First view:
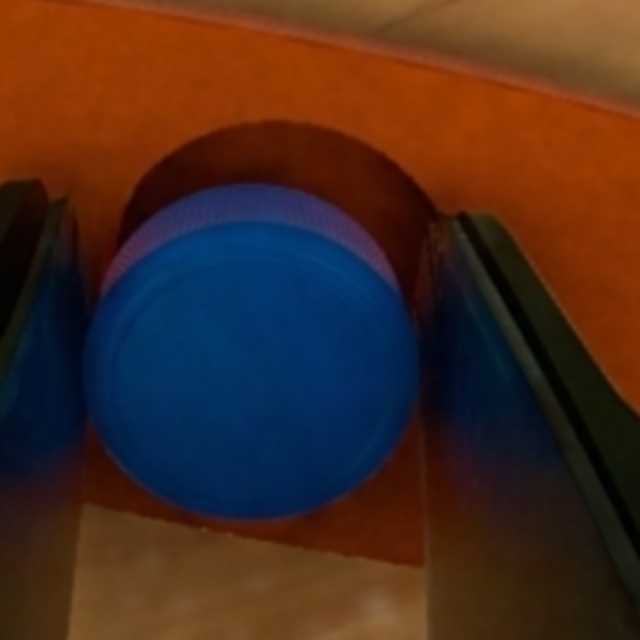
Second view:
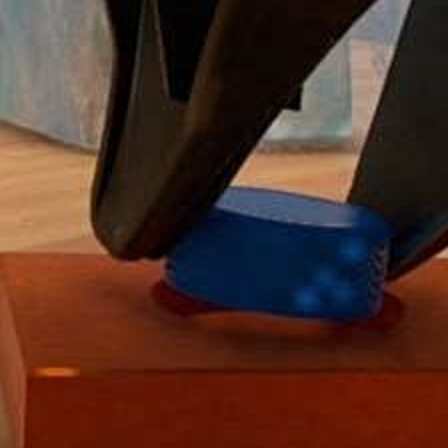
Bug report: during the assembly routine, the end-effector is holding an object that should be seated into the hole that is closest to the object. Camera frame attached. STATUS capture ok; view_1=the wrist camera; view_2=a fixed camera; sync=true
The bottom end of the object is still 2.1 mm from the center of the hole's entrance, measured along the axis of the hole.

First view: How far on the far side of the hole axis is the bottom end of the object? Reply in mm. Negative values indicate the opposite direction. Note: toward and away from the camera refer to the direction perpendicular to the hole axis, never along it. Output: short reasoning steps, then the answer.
The first view: leading end at [250, 333], hole at [277, 300]
The second view: leading end at [270, 289], hole at [278, 298]
Let g be the gap along the axis, d the offset away from the first view's camera, and s the offset to the right in the first view
s ≈ -2.1 mm
In the first view it looks 3.6 mm out along the axis: 0.4 g + 0.91 d + 0.03 s = 3.6
In the second view it looks 1.1 mm out along the axis: 0.97 g - 0.25 d + 0.08 s = 1.1
Solving: g = 2.1 mm, d = 3.1 mm
Answer: 3.1
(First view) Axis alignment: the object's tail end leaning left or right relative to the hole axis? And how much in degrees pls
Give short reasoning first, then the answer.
Leading end at [250, 333]
10 mm back along its center line: [250, 382]
If it were straight, that would be at [240, 382]
The difference has a component of 9.8 px right
At about 11.37 px/mm, that's 9.8 / 11.37 = 0.9 mm
Its tail end leans asin(0.9 / 10) = 5° that way, so its leading end points left
Answer: 5 deg right
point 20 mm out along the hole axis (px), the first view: [263, 402]
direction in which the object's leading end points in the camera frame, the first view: [0.03, -0.35, 0.93]
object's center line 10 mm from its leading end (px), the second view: [281, 219]
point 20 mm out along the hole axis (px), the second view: [288, 158]
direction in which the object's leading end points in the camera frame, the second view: [-0.14, 0.97, 0.19]
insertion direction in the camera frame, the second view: [-0.06, 0.97, 0.22]
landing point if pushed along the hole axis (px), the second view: [269, 304]
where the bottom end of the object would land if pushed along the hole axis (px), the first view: [252, 323]
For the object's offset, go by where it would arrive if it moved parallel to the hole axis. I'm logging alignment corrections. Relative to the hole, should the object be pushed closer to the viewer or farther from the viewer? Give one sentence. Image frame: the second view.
It should be pushed farther from the viewer.
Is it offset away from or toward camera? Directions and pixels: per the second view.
Toward
